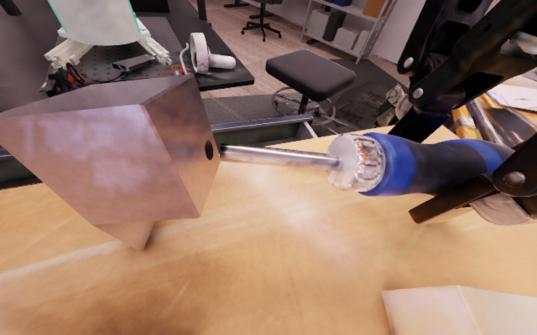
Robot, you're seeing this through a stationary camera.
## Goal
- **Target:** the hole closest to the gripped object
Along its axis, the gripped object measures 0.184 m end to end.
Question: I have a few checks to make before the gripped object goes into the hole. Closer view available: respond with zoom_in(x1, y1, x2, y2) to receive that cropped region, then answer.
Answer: zoom_in(170, 90, 290, 210)
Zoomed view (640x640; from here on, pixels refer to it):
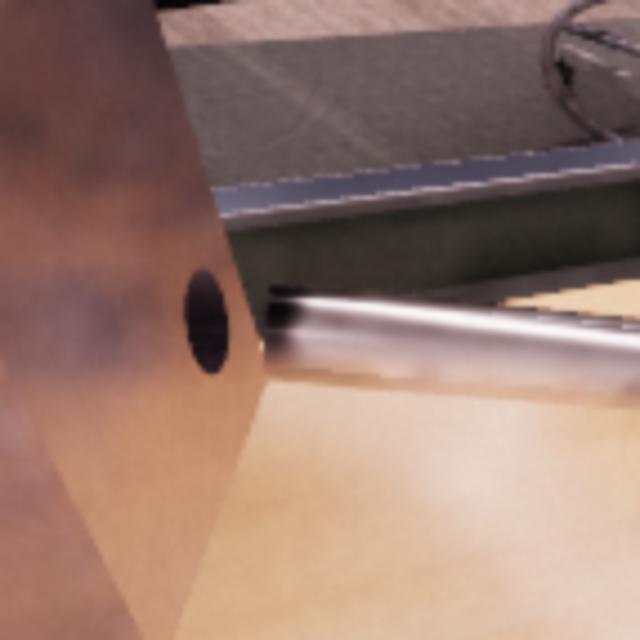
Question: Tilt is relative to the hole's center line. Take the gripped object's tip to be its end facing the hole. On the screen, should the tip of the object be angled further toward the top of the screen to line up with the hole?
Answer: No
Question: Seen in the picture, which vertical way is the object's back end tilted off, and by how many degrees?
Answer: Down, 10°
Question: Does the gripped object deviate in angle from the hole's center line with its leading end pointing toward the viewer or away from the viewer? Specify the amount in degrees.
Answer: Toward, 16°
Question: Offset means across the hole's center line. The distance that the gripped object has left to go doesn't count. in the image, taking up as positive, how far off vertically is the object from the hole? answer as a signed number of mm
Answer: -1.1 mm
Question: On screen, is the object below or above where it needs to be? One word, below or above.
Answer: below
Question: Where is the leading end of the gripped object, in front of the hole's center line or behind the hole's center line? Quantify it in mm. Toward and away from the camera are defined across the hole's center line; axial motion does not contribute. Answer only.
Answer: In front, 3.1 mm
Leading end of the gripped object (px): (265, 331)
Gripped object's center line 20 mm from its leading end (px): (514, 352)
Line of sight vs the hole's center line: 69°
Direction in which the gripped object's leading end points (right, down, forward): [-0.97, -0.07, -0.24]
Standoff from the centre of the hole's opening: 5.6 mm
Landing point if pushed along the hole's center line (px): (195, 337)
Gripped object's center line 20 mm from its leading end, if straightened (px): (520, 310)
